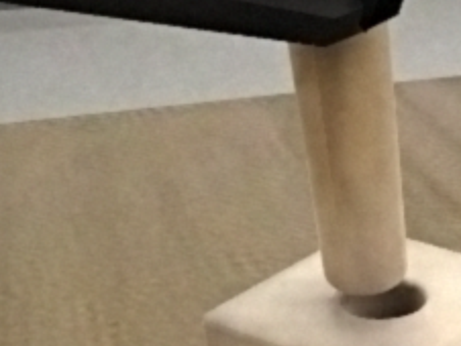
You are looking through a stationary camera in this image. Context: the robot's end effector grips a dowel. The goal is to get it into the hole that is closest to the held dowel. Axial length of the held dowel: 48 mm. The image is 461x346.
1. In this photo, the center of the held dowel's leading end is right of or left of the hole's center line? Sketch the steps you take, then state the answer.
Leading end at [366, 270], hole at [384, 297]
Gap along the axis ≈ 3.2 mm
Pushed straight in, it lands at [368, 296]
Its miss has a component of 15.9 px left
Scale that way ≈ 8.94 px/mm
Offset = 15.9 / 8.94 = 1.8 mm
Answer: Left
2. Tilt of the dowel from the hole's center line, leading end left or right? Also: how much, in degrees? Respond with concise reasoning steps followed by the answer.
Leading end at [366, 270]
20 mm back along its center line: [347, 114]
If it were straight, that would be at [351, 94]
The difference has a component of 5.2 px left
At about 10.19 px/mm, that's 5.2 / 10.19 = 0.5 mm
Its back end leans asin(0.5 / 20) = 1° that way, so its leading end points right
Answer: Right, 1°
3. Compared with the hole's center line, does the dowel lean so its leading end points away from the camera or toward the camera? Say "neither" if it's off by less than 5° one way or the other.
Away
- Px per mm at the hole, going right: 8.9
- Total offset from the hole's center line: 1.8 mm
